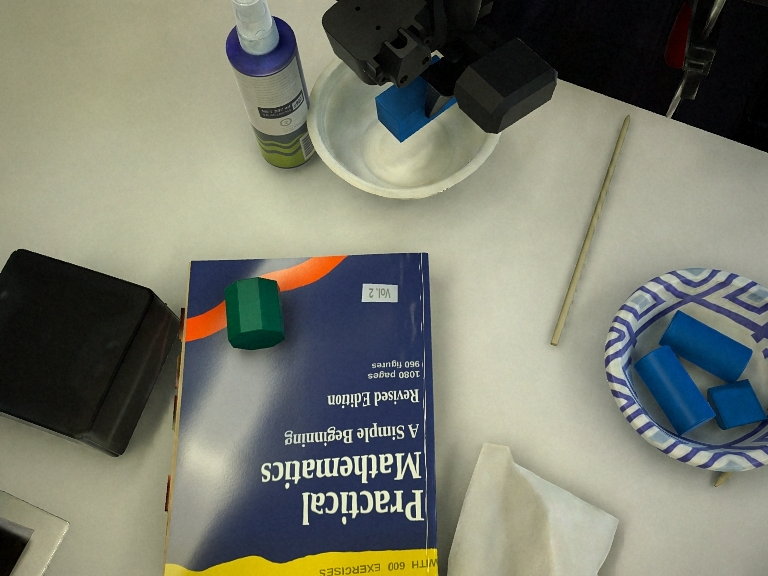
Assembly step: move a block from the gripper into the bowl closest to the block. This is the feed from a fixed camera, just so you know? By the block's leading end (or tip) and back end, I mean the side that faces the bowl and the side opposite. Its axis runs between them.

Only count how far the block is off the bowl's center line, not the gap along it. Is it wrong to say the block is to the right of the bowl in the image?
No

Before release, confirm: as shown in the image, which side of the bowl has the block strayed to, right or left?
Right

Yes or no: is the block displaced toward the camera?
Yes

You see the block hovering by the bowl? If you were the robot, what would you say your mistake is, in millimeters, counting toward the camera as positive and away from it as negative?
+2 mm
